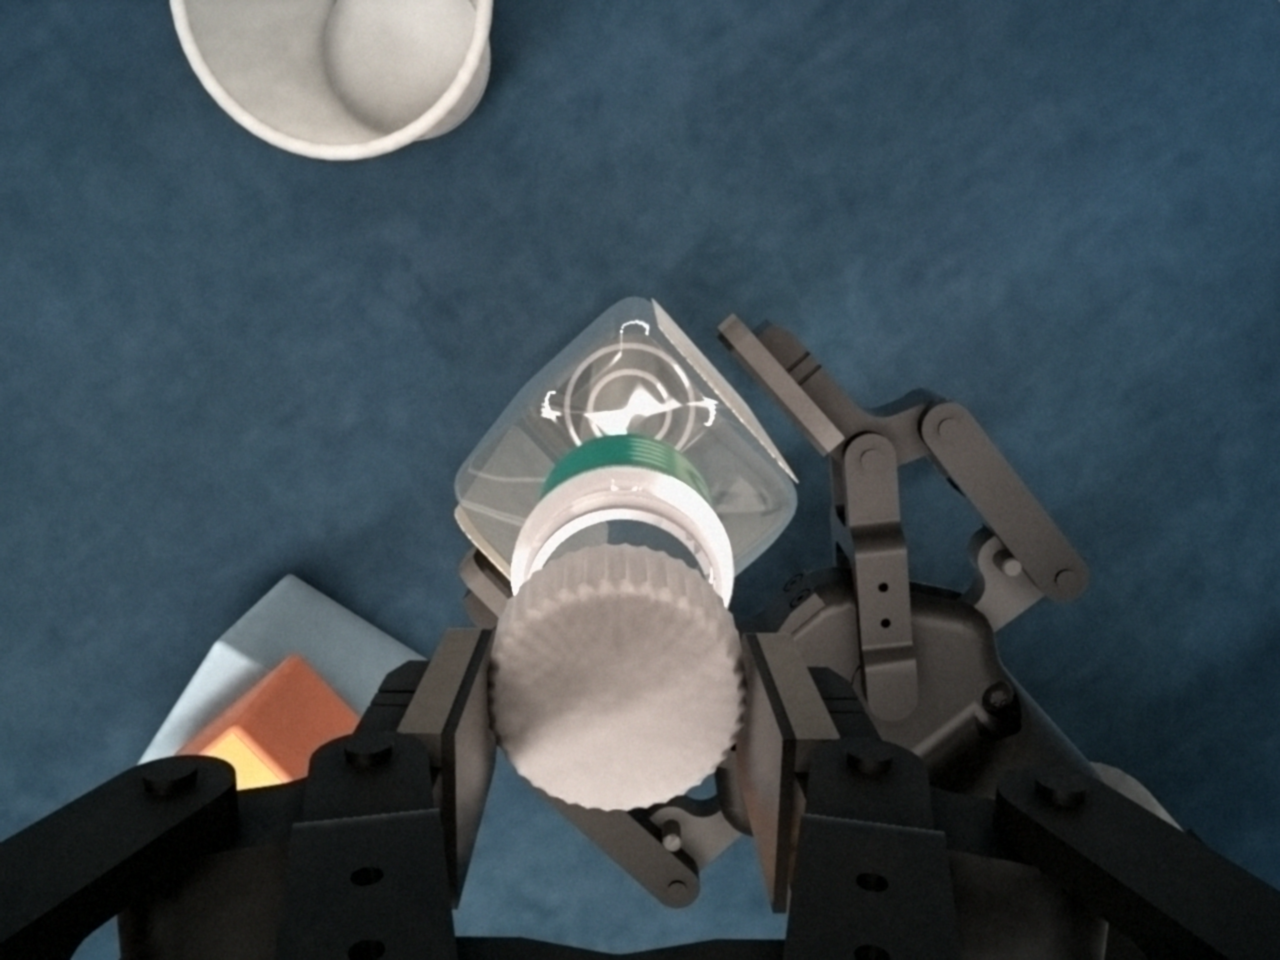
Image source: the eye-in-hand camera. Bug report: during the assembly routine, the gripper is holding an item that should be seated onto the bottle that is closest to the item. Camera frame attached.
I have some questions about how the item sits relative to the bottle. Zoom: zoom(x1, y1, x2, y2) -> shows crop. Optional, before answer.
zoom(350, 470, 790, 910)
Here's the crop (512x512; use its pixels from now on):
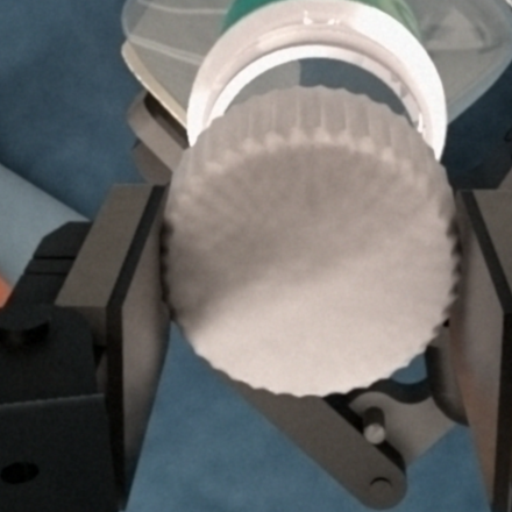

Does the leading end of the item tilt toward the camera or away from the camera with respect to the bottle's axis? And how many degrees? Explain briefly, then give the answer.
Leading end at (310, 215)
10 mm back along its center line: (309, 255)
If it were straight, that would be at (308, 247)
The difference has a component of 8.3 px away from the camera
At about 7.75 px/mm, that's 8.3 / 7.75 = 1.1 mm
Its rear end leans asin(1.1 / 10) = 6° that way, so its leading end points toward the camera
=> Toward, 6°

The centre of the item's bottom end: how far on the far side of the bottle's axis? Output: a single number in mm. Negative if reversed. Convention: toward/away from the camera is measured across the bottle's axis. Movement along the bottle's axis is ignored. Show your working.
Leading end at (310, 215), bottle at (315, 155)
Gap along the axis ≈ 8.0 mm
Pushed straight on, it lands at (311, 193)
Its miss has a component of 38.2 px away from the camera
Scale that way ≈ 7.06 px/mm
Offset = 38.2 / 7.06 = 5.4 mm
=> 5.4

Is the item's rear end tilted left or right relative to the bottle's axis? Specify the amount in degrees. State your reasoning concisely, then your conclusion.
Leading end at (310, 215)
10 mm back along its center line: (309, 255)
If it were straight, that would be at (308, 247)
The difference has a component of 2.0 px right
At about 8.31 px/mm, that's 2.0 / 8.31 = 0.2 mm
Its rear end leans asin(0.2 / 10) = 1° that way, so its leading end points left
=> Right, 1°

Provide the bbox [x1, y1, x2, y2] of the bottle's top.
[203, 47, 429, 259]

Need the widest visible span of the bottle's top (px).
227 px

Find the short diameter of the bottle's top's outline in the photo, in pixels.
212 px

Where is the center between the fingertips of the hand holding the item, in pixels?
(312, 278)

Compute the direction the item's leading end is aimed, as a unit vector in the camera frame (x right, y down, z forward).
[-0.02, -0.32, 0.95]

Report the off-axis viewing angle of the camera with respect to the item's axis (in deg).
28°

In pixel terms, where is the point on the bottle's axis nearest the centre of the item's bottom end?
(314, 176)
